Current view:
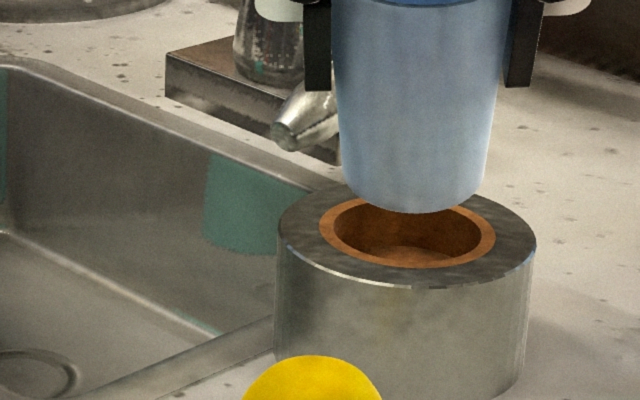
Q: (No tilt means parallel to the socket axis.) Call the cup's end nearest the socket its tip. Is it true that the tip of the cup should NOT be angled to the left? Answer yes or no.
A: no

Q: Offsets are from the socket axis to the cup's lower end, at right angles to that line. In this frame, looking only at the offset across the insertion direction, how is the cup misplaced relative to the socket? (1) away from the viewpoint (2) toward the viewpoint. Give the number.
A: 2

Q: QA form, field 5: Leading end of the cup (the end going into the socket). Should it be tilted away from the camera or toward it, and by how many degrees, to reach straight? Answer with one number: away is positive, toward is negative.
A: -14°
